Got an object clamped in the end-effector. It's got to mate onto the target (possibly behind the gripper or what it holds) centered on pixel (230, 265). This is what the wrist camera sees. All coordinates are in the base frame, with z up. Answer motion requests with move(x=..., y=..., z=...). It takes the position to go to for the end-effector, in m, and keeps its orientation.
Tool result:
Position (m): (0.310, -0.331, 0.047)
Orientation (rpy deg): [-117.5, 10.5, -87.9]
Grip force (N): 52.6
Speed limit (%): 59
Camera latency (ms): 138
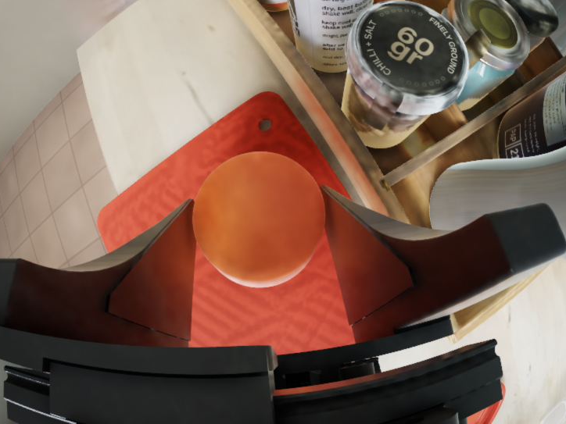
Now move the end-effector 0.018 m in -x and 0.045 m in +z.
move(x=0.292, y=-0.331, z=0.092)
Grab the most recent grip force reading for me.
52.6 N
